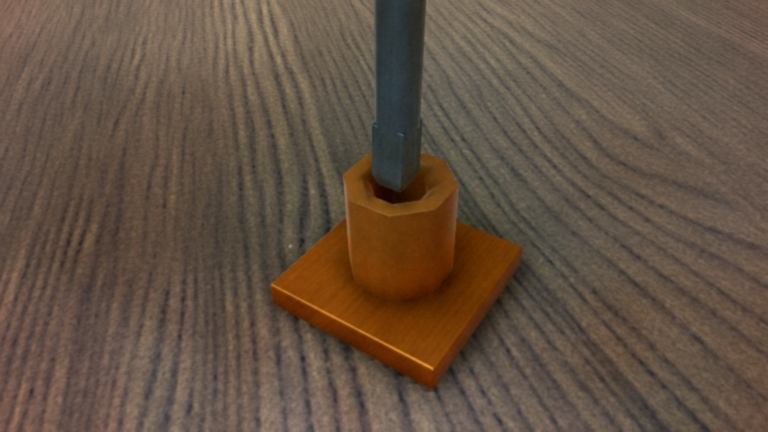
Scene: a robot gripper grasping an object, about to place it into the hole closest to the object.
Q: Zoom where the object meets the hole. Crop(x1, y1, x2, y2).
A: crop(310, 90, 530, 310)
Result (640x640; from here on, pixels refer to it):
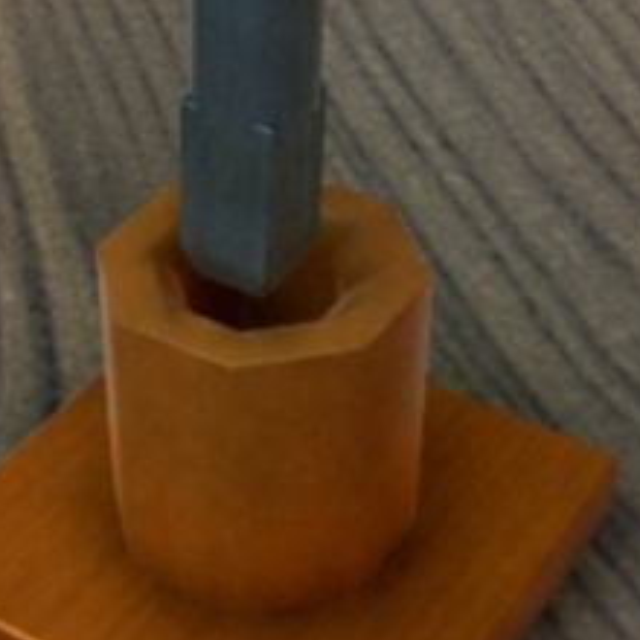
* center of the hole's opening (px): [261, 259]
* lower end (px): [250, 269]
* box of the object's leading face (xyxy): [188, 233, 311, 307]
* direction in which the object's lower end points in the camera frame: [0.00, 0.77, 0.64]
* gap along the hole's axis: 3.2 mm
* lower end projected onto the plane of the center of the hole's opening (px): [250, 301]
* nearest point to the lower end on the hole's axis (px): [261, 228]

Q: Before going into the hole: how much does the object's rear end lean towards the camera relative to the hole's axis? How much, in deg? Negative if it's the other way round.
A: +0.4

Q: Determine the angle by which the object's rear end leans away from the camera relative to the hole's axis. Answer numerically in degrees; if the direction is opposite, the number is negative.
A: -0.4

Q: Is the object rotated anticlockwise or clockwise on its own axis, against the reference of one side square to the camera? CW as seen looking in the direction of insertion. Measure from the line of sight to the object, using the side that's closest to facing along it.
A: clockwise

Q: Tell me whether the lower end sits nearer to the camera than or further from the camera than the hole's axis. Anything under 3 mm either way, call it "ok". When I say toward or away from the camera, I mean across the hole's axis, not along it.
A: nearer

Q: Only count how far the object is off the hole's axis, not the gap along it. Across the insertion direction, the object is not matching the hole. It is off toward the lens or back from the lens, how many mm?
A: Toward the lens, 5.6 mm.

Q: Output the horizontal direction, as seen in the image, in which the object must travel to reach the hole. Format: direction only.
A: right

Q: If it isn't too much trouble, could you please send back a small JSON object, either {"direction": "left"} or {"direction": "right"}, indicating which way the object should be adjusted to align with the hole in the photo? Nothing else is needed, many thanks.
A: {"direction": "right"}

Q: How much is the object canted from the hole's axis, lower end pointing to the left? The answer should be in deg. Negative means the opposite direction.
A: +1.2
